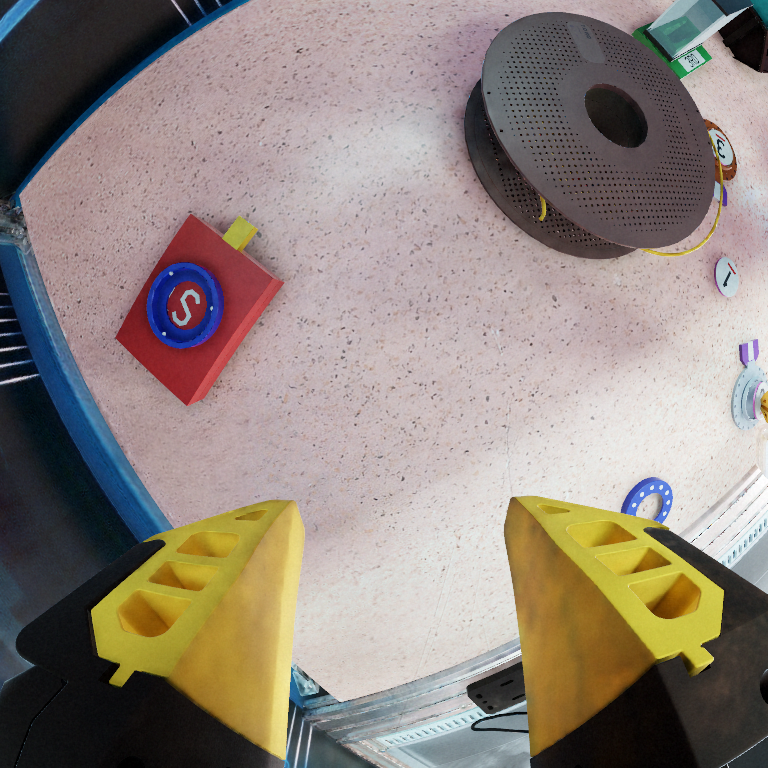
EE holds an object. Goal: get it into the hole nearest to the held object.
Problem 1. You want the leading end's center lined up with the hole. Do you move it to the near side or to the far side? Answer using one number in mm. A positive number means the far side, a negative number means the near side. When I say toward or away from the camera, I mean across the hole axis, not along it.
0.4

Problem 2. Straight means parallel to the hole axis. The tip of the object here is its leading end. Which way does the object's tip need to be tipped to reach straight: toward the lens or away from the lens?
Away from the lens, by 9°.

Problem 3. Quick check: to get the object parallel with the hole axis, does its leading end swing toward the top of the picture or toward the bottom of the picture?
up

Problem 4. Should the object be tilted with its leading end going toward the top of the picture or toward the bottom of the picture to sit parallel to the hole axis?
up
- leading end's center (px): [759, 400]
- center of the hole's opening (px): [756, 399]
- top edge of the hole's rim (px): [760, 380]
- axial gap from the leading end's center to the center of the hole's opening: 5.0 mm
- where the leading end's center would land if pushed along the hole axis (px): [756, 399]
